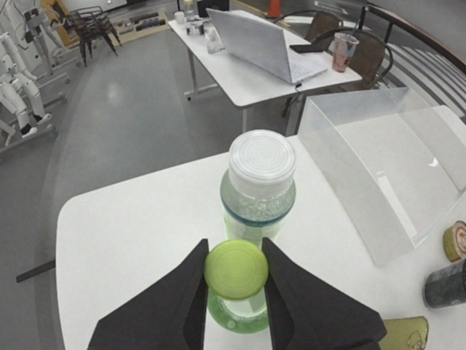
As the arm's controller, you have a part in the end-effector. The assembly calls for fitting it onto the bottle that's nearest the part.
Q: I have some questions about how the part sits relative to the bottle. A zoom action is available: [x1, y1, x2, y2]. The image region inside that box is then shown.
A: [160, 220, 290, 350]
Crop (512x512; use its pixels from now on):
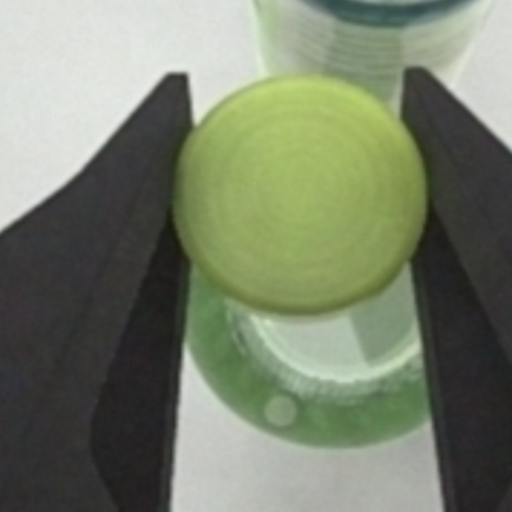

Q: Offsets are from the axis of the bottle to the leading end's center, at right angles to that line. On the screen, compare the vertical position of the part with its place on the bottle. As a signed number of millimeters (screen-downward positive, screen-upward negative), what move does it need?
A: +9 mm
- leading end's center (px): [300, 208]
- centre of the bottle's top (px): [347, 283]
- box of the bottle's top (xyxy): [255, 196, 437, 370]
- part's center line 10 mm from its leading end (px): [299, 192]
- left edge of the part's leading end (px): [180, 206]
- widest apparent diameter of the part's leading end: 239 px
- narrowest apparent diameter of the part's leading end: 226 px
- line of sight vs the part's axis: 11 degrees
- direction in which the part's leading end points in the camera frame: [0.02, 0.60, 0.80]
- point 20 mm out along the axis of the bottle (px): [355, 273]

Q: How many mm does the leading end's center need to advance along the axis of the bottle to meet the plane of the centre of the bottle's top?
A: Can't tell exactly when looking along the axis: probably 9 to 22 mm. A side view would help.
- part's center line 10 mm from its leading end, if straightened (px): [299, 195]
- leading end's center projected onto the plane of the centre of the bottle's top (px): [300, 223]
